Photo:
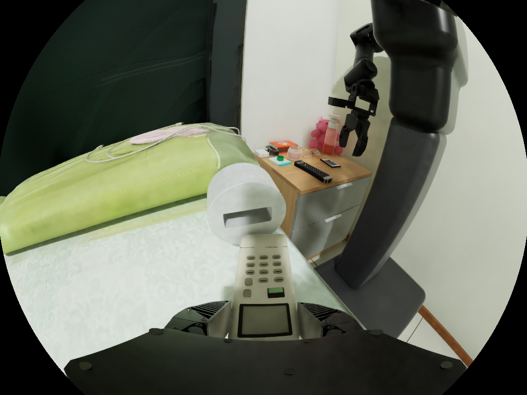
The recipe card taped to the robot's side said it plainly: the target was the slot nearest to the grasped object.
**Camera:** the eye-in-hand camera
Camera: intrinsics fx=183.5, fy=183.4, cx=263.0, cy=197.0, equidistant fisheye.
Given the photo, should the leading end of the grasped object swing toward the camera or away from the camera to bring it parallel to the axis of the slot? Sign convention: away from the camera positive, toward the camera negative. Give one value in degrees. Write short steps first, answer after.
If it were straight, the grasped object would be seen about 50° from end-on
It's seen about 40° from end-on
Its back end leans 50 - 40 = 10° toward the camera, so its leading end points away from the camera
Answer: -10

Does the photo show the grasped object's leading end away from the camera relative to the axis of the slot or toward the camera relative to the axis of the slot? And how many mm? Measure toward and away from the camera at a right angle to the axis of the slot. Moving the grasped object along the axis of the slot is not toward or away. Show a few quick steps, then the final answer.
Leading end at (263, 239), slot at (248, 217)
Gap along the axis ≈ 7.4 mm
Pushed straight in, it lands at (262, 235)
Its miss has a component of 21.2 px away from the camera
Scale that way ≈ 0.56 px/mm
Offset = 21.2 / 0.56 = 37.9 mm
Answer: Away, 37.9 mm

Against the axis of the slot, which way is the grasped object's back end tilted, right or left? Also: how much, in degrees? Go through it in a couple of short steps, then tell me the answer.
Leading end at (263, 239)
50 mm back along its center line: (264, 268)
If it were straight, that would be at (275, 270)
The difference has a component of 9.9 px left
At about 0.91 px/mm, that's 9.9 / 0.91 = 10.9 mm
Its back end leans asin(10.9 / 50) = 13° that way, so its leading end points right
Answer: Left, 13°

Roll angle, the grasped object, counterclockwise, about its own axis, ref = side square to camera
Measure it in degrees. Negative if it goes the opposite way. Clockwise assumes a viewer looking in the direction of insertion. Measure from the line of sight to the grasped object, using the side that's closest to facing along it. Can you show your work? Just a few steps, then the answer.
Across its leading end, its midline runs from (244, 239) to (282, 238)
Square to the camera, that would run from (244, 239) to (282, 239)
So it's rolled about 2° counterclockwise
Answer: 2
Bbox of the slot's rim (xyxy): [222, 206, 272, 228]
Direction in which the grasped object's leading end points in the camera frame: [0.00, -0.45, 0.89]
